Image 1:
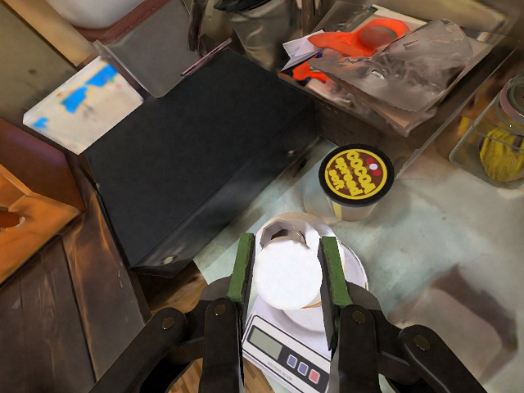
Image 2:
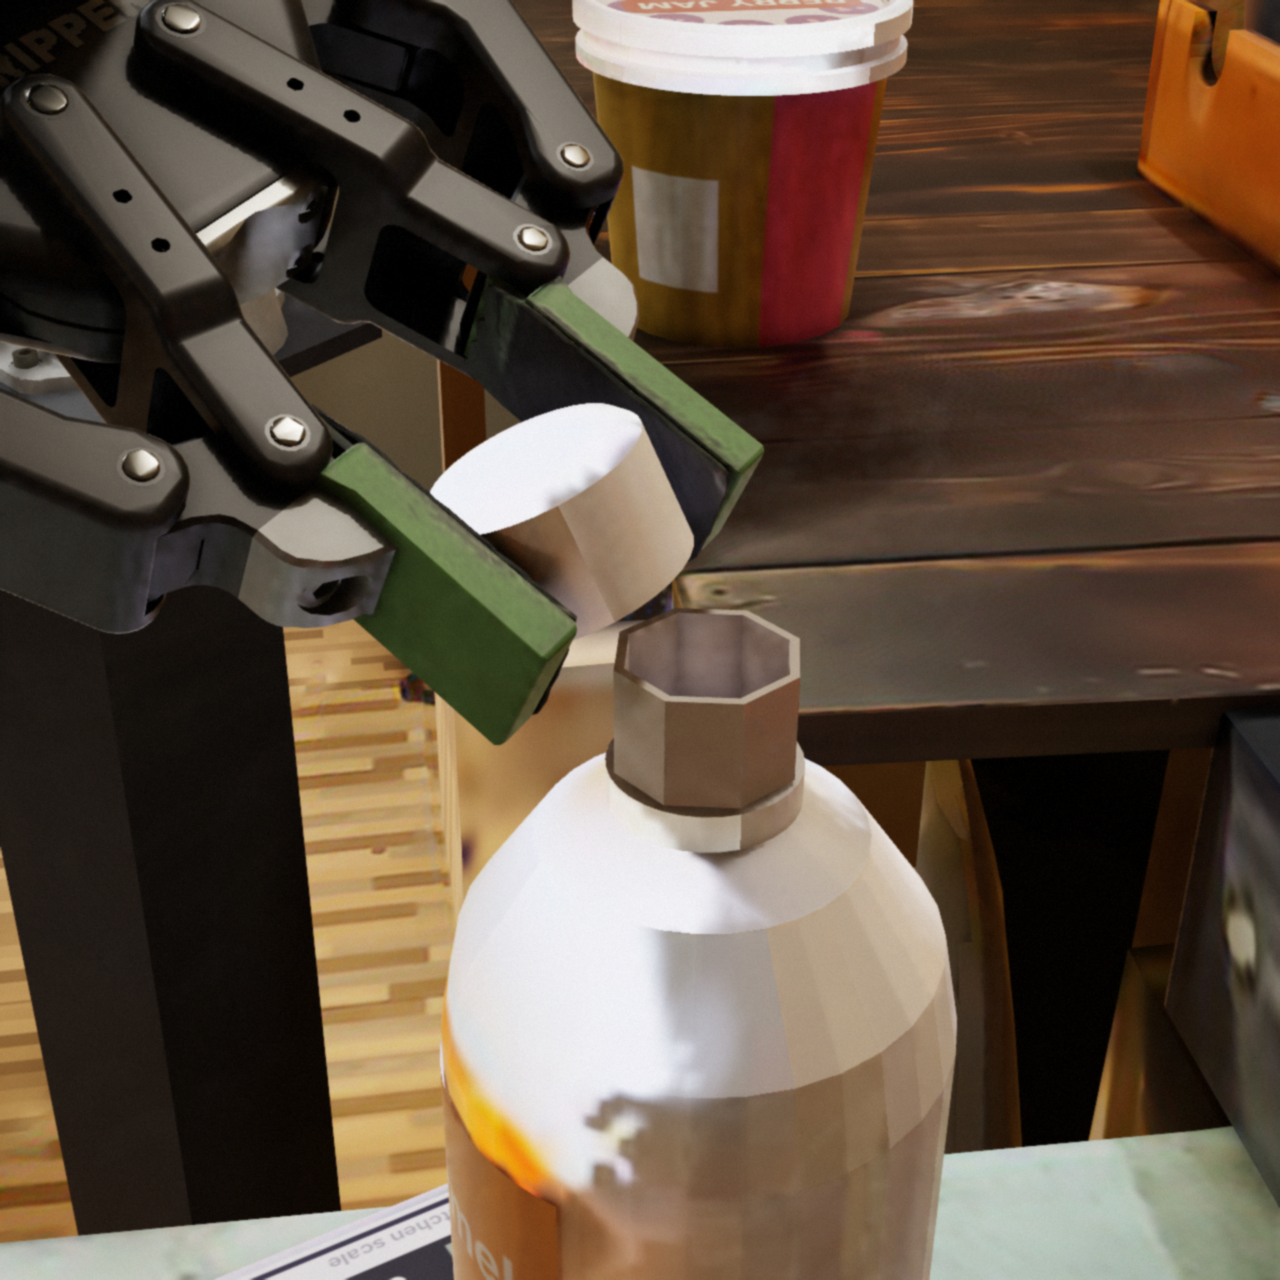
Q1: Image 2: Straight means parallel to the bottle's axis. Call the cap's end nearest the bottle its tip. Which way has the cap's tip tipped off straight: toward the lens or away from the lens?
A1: Toward the lens, by 2°.
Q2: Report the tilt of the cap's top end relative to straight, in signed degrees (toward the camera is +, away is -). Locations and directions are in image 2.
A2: -2°
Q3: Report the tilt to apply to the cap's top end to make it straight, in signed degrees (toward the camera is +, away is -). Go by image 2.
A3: +2°
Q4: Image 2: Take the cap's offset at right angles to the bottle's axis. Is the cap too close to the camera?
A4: No.
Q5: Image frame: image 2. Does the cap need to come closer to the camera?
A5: Yes.
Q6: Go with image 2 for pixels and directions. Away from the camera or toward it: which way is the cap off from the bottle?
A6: away
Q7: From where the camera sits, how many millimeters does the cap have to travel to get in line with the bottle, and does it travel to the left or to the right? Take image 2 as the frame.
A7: 17.2 mm, to the right
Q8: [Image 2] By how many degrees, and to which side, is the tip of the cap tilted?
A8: 23° to the right
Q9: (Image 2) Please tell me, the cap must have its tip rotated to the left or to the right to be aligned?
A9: To the left.
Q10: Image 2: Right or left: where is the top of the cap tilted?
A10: left
